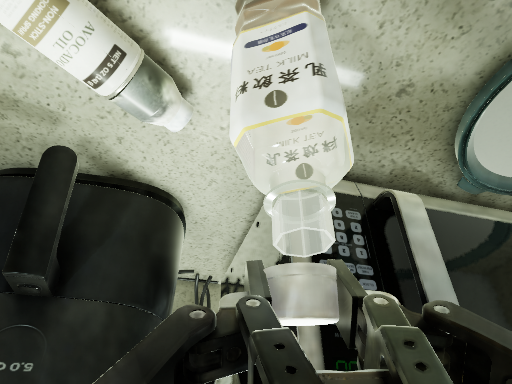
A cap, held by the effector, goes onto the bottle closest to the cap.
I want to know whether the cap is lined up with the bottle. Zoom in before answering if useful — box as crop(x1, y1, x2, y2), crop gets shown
crop(240, 210, 400, 370)
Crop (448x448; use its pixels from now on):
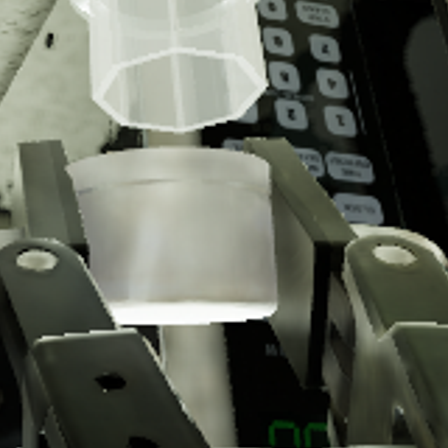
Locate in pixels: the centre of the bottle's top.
x=178, y=93
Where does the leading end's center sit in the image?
x=164, y=166
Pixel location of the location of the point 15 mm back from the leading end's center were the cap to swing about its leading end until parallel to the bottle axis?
x=172, y=261
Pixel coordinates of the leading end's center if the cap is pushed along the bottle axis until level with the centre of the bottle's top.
x=159, y=118
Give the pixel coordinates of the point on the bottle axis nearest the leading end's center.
x=184, y=141
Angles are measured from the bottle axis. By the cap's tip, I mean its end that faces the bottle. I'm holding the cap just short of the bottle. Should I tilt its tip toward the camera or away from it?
Away from the camera.
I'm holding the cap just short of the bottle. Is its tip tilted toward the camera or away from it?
Toward the camera.
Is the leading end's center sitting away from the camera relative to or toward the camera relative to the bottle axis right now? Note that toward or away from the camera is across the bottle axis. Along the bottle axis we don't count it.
Away
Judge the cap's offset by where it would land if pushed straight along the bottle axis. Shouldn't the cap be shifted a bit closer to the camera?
Yes
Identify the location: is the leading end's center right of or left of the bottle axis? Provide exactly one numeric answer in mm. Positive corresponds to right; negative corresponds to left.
-3.4
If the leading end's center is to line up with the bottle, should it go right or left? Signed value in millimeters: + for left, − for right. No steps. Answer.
-3.4
